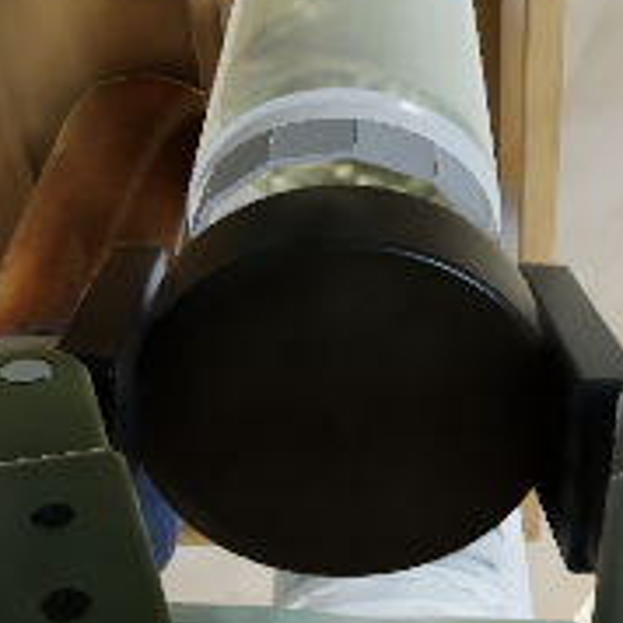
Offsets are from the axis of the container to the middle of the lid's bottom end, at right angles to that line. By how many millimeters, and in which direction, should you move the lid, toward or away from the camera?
2.2 mm away from the camera
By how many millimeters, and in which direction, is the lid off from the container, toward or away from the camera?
2.2 mm toward the camera
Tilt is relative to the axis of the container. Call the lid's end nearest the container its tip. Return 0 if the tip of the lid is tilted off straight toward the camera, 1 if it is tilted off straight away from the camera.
1
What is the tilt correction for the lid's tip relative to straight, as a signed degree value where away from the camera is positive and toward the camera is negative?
-9°
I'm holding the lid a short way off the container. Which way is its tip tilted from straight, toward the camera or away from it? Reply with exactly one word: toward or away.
away
